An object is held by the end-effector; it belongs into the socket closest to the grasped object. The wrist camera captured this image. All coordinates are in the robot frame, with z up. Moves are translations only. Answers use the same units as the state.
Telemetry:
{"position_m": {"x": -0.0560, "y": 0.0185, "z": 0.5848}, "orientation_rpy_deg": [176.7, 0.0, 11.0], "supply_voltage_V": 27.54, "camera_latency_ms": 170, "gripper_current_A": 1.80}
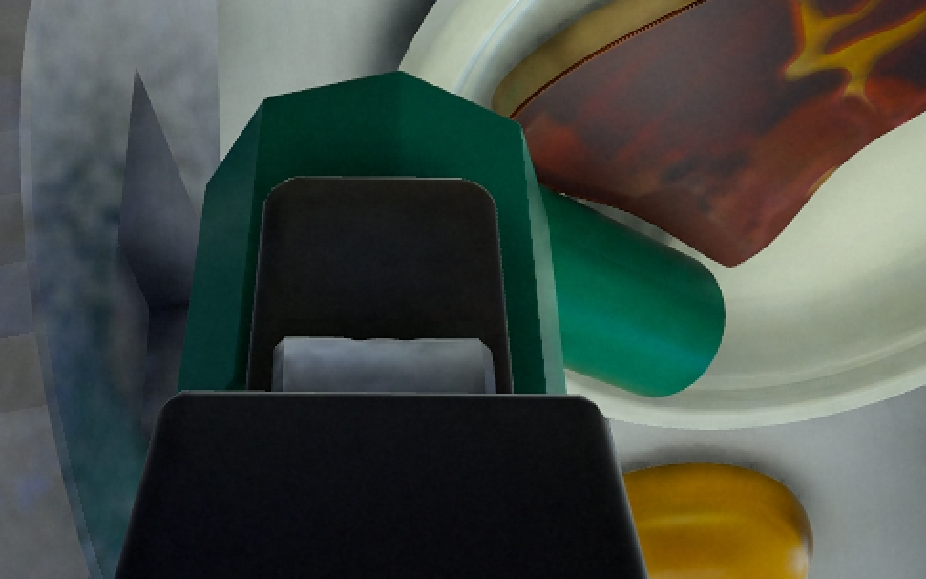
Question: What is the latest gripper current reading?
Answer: 1.80 A
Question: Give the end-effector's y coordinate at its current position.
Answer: 0.0185 m
